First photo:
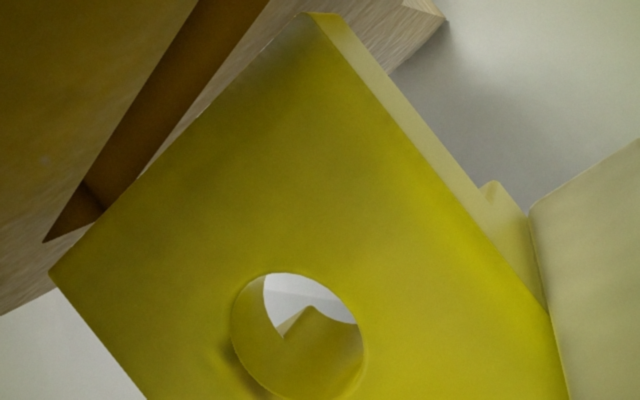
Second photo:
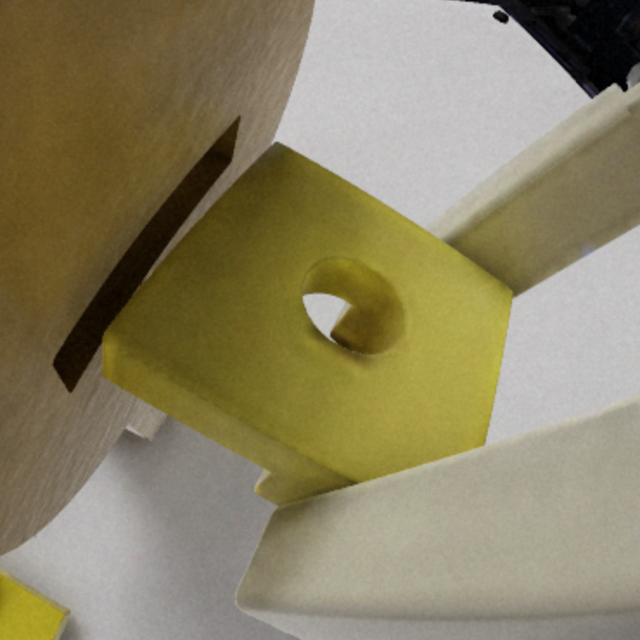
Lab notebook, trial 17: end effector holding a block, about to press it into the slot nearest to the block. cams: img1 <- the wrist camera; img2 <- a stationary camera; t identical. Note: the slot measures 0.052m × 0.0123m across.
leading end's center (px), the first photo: (176, 155)
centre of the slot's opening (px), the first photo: (149, 125)
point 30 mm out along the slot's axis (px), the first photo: (297, 316)
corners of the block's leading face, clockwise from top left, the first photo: (302, 6), (337, 9), (97, 247), (43, 274)
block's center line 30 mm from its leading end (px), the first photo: (332, 350)
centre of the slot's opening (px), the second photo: (156, 237)
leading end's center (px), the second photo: (197, 236)
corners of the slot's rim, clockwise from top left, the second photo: (241, 113), (232, 161), (70, 394), (51, 362)
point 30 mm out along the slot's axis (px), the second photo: (333, 322)
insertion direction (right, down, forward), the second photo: [-0.89, -0.44, -0.14]
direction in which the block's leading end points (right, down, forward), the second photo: [-0.85, -0.49, -0.18]
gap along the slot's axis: 5.8 mm
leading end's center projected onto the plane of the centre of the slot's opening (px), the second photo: (163, 221)
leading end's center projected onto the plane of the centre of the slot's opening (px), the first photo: (147, 117)
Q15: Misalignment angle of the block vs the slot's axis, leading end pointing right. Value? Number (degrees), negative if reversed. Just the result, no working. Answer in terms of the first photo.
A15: -1
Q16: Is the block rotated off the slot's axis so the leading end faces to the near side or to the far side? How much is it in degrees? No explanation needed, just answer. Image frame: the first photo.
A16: near side, 4 deg
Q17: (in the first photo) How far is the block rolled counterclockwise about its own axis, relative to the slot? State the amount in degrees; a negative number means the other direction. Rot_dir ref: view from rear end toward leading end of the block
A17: -9
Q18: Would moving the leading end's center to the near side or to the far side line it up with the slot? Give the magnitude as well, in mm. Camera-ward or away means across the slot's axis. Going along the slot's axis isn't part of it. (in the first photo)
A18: far side, 2.6 mm
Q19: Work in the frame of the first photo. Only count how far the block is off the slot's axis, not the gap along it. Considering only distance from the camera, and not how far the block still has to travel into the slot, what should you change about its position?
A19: Move it farther from the camera
